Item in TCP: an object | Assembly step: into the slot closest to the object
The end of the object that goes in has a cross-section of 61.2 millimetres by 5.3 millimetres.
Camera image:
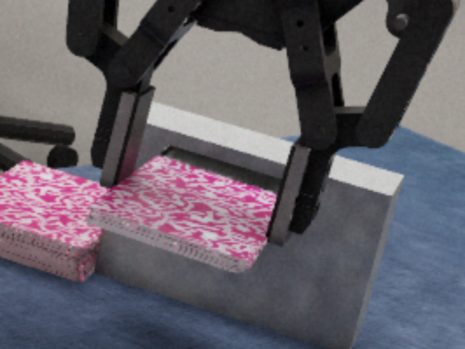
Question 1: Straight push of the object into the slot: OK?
Yes. It's lined up and straight, so push it straight in.
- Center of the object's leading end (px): (223, 182)
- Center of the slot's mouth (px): (234, 171)
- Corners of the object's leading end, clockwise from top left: (157, 154), (294, 198), (290, 210), (154, 166)
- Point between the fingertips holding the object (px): (197, 203)
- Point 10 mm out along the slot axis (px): (228, 177)
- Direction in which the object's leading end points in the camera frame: [0.31, -0.17, 0.93]
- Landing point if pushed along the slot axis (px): (235, 170)
